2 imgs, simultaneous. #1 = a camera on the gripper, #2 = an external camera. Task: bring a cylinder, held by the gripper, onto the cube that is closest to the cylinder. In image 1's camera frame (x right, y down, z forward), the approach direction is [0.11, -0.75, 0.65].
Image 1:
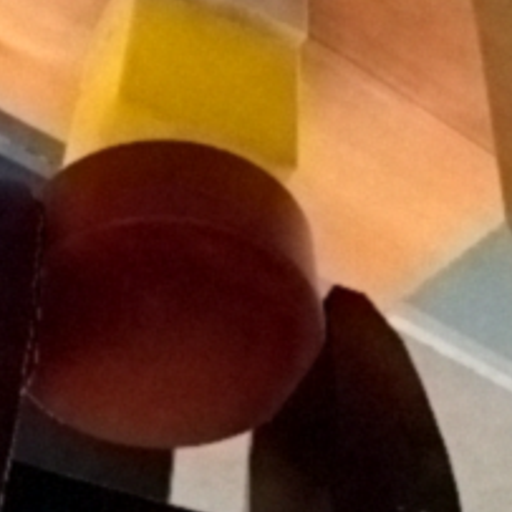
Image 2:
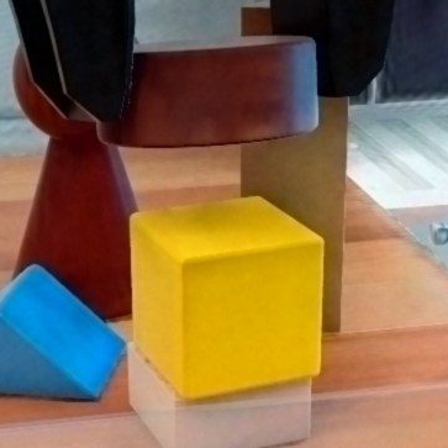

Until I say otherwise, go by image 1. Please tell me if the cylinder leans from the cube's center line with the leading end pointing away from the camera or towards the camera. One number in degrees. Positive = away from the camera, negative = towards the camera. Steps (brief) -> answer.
If it were straight, the cylinder would be seen about 49° from end-on
It's seen about 40° from end-on
Its tail end leans 49 - 40 = 9° towards the camera, so its leading end points away from the camera
So: +9

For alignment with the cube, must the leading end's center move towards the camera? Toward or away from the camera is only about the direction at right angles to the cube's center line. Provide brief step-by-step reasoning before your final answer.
Image 1: leading end at (164, 260), cube at (170, 198)
Image 2: leading end at (207, 134), cube at (224, 224)
Let g be the gap along the axis, d the offset away from image 1's camera, and s the offset to the right in image 1
s ≈ 0.3 mm
In image 1 it looks 8.3 mm out along the axis: 0.72 g + 0.7 d = 8.3
In image 2 it looks 16.6 mm out along the axis: 0.95 g - 0.24 d + 0.22 s = 16.6
Solving: g = 16.2 mm, d = -4.8 mm
So: no

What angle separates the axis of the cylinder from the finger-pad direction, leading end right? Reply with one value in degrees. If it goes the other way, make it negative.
0

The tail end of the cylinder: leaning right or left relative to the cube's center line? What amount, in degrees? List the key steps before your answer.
Leading end at (164, 260)
10 mm back along its center line: (162, 310)
If it were straight, that would be at (157, 317)
The difference has a component of 4.7 px right
At about 7.75 px/mm, that's 4.7 / 7.75 = 0.6 mm
Its tail end leans asin(0.6 / 10) = 3° that way, so its leading end points left
So: right, 3°
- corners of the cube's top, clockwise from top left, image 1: (116, 99), (301, 171), (216, 284), (47, 224)
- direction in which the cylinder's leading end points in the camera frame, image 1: [0.04, -0.65, 0.76]
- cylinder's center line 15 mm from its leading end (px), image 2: (203, 52)
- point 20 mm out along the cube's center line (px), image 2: (223, 119)
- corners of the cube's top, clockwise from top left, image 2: (127, 211), (261, 193), (326, 237), (181, 259)
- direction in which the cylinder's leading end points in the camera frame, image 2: [0.06, 0.97, 0.25]
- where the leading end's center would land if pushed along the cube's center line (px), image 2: (208, 217)
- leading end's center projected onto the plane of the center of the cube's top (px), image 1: (174, 176)
